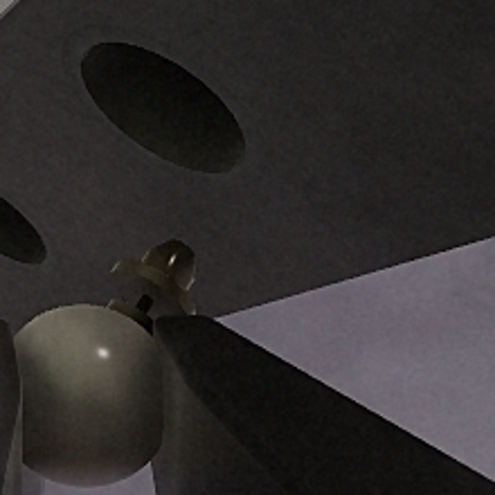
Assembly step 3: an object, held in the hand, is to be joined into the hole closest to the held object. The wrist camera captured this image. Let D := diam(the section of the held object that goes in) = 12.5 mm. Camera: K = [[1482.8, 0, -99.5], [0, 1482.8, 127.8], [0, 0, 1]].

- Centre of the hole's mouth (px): x=161, y=109
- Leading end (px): x=183, y=247
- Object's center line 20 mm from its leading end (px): x=37, y=463
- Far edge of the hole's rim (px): x=139, y=144
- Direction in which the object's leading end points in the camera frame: [0.58, -0.73, 0.35]
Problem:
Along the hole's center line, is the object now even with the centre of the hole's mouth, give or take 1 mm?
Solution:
No
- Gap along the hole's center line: 9.5 mm
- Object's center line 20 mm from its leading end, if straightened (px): x=36, y=461
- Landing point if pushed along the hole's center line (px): x=246, y=154
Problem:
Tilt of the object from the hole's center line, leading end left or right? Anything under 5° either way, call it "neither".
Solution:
neither
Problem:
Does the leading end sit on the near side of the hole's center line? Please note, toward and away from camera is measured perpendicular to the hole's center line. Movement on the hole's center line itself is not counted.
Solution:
Yes
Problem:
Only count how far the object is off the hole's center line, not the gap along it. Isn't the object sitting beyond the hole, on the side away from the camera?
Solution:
No
